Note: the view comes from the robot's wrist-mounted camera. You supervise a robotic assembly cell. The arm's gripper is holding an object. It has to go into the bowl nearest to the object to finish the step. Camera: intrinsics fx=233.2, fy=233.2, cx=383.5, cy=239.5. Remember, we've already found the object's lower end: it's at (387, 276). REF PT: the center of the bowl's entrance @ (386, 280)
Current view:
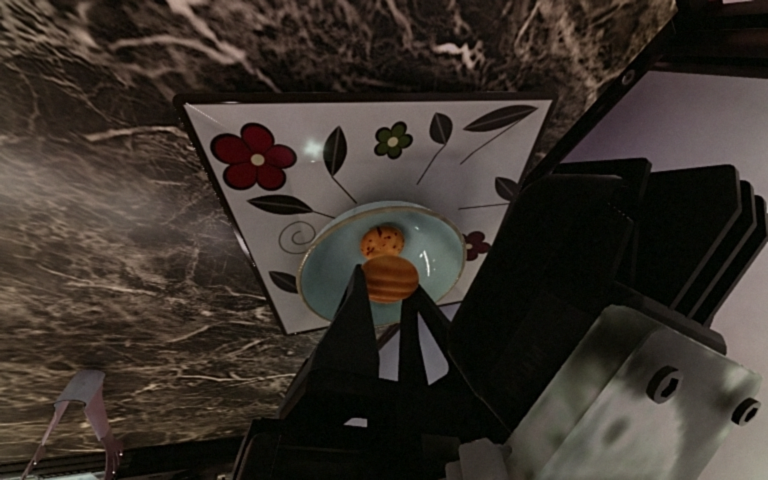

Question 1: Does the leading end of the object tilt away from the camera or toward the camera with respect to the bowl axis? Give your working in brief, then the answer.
If it were straight, the object would be seen about 50° from end-on
It's seen about 47° from end-on
Its tail end leans 50 - 47 = 3° toward the camera, so its leading end points away from the camera
So: Away

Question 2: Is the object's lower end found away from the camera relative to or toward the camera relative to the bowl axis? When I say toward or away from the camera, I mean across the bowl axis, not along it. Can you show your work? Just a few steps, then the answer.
Leading end at (387, 276), bowl at (386, 280)
Gap along the axis ≈ 12.0 mm
Pushed straight in, it lands at (383, 263)
Its miss has a component of 16.6 px toward the camera
Scale that way ≈ 0.94 px/mm
Offset = 16.6 / 0.94 = 17.7 mm
So: Toward

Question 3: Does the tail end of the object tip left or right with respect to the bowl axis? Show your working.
Leading end at (387, 276)
10 mm back along its center line: (388, 288)
If it were straight, that would be at (391, 288)
The difference has a component of 3.1 px left
At about 1.64 px/mm, that's 3.1 / 1.64 = 1.9 mm
Its tail end leans asin(1.9 / 10) = 11° that way, so its leading end points right
So: Left
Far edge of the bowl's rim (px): (399, 320)
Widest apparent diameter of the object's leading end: 61 px
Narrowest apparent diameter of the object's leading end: 42 px
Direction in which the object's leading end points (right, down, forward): [-0.03, -0.62, 0.78]
